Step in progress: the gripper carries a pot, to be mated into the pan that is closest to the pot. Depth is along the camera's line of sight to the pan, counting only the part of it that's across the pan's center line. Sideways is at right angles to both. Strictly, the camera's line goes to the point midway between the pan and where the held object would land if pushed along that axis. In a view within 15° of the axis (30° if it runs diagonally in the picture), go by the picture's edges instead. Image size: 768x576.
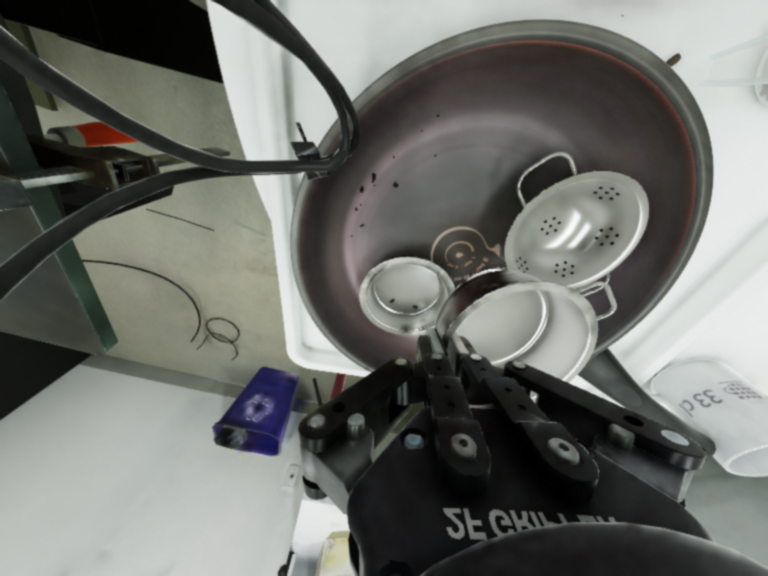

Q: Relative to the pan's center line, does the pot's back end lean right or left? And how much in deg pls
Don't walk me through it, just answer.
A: right, 10°

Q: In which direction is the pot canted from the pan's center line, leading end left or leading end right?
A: left

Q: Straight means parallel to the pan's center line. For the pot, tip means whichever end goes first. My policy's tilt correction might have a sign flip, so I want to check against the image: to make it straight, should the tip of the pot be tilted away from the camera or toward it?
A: The tip should be tilted toward the camera.

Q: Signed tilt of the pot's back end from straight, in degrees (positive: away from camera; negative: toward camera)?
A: -5°

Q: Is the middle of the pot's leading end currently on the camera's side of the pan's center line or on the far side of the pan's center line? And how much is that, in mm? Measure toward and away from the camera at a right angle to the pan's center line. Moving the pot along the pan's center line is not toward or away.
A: far side, 17 mm

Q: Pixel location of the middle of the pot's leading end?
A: (490, 322)

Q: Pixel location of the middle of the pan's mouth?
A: (472, 285)

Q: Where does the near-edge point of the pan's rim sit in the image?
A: (386, 87)

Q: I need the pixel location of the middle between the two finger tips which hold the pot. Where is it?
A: (438, 341)

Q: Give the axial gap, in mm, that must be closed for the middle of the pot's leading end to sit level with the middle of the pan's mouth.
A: 31 mm

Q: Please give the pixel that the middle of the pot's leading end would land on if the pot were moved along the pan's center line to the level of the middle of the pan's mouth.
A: (480, 299)

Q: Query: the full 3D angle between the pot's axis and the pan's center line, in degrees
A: 11°
